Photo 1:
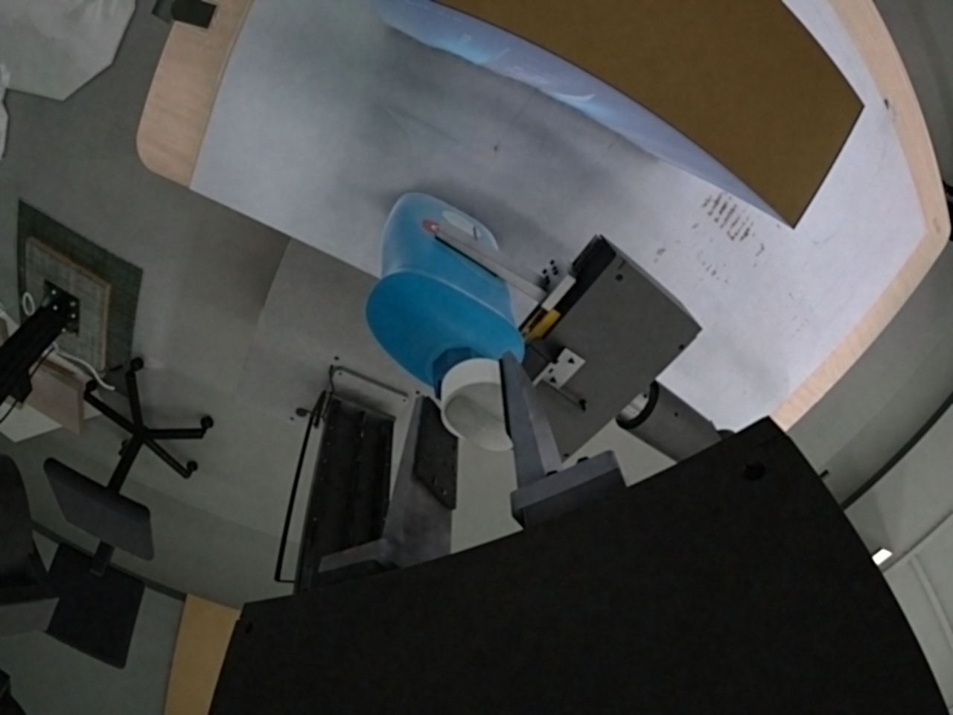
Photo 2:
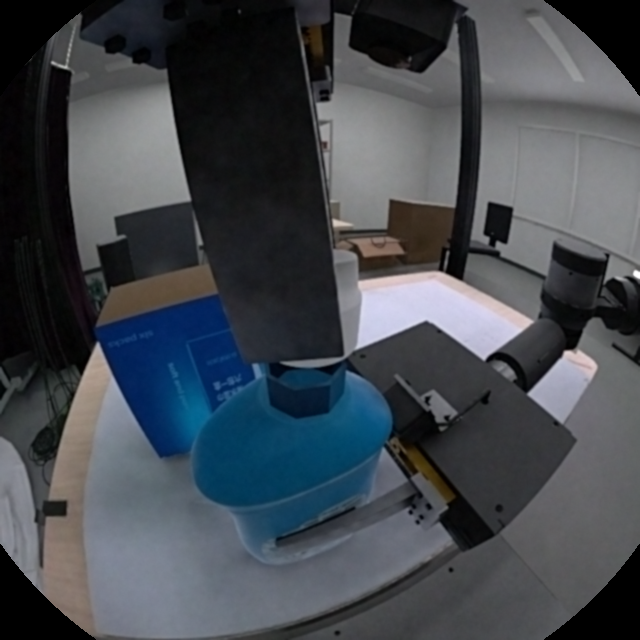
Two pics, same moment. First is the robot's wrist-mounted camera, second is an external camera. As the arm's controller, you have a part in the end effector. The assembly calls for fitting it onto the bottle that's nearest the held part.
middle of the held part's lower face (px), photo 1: [478, 388]
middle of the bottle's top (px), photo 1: [461, 387]
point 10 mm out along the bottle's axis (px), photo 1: [463, 402]
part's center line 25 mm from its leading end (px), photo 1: [483, 430]
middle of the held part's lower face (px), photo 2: [309, 336]
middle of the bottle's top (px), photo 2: [303, 360]
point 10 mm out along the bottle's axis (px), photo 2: [303, 333]
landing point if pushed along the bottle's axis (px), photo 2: [309, 347]
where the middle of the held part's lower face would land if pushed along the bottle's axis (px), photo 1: [477, 381]

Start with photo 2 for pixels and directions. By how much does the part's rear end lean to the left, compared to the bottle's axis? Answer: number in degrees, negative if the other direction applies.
1

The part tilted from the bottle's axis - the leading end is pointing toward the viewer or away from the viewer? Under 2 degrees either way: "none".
none

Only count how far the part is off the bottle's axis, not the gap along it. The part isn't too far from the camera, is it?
Yes, it is.

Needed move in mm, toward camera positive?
7.2 mm

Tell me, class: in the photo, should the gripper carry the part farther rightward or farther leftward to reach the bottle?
It should carry it farther leftward.

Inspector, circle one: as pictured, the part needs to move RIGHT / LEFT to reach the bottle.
Left
